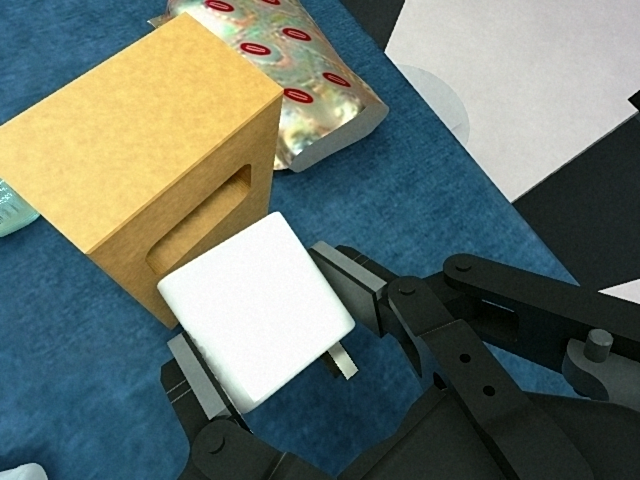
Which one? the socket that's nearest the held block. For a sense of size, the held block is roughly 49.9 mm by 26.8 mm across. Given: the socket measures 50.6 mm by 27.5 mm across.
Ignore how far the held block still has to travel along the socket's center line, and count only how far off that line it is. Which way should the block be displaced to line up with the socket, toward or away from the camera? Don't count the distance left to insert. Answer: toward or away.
toward
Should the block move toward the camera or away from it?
toward
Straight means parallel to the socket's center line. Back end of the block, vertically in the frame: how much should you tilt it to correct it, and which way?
15°, up
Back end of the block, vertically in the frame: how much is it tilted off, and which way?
15°, down
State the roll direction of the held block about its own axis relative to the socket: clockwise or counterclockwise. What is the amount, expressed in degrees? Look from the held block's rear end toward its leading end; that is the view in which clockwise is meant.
Clockwise, 1°
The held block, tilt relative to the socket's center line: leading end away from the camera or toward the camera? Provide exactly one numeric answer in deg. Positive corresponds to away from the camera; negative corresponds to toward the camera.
-6
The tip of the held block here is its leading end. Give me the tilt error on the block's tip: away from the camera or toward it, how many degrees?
Toward the camera, 6°
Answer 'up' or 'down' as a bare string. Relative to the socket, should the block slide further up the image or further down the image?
up
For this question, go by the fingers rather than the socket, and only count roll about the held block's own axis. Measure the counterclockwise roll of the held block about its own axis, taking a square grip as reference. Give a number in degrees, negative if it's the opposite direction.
-1
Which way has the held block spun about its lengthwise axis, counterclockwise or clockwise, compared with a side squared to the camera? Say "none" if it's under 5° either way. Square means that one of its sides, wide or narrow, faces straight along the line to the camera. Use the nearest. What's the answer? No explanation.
Clockwise
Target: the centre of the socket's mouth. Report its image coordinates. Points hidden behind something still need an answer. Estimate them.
[204, 219]
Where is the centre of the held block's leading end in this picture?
[219, 250]
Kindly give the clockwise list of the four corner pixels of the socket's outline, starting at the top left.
[141, 255], [251, 157], [250, 193], [158, 279]
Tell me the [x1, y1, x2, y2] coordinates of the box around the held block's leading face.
[153, 206, 281, 292]
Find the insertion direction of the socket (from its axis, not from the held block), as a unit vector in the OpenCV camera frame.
[-0.76, -0.64, 0.10]
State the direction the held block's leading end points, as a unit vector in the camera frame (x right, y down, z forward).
[-0.57, -0.82, 0.04]
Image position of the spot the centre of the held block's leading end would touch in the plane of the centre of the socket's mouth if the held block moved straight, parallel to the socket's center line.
[196, 230]
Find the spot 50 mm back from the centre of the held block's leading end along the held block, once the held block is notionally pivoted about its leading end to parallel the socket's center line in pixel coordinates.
[323, 340]
